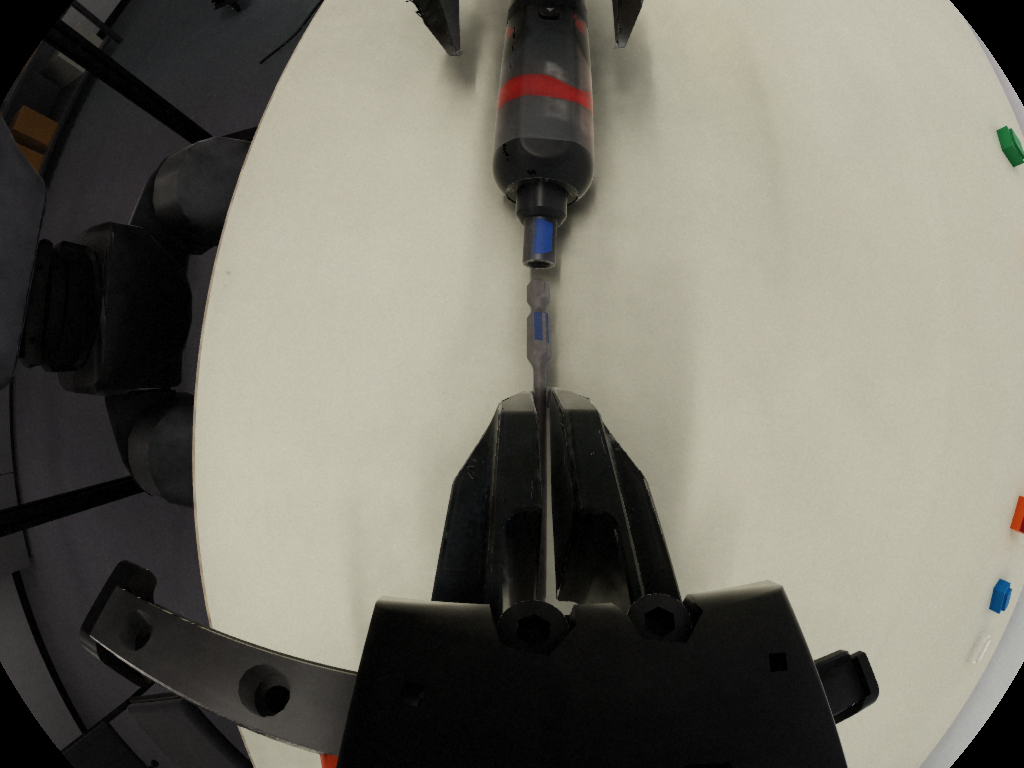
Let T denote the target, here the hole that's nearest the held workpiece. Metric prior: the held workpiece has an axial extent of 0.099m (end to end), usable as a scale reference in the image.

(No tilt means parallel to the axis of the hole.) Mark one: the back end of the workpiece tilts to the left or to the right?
right
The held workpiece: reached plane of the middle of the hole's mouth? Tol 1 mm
no
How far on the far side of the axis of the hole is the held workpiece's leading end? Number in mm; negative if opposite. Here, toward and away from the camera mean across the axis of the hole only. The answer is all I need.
-0.6
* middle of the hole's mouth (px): (538, 264)
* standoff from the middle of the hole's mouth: 6.3 mm
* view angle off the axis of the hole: 74°
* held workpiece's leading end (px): (538, 283)
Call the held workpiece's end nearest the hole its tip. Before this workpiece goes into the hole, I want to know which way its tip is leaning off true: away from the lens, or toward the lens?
Away from the lens
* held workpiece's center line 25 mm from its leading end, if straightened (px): (533, 364)
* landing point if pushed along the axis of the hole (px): (539, 264)
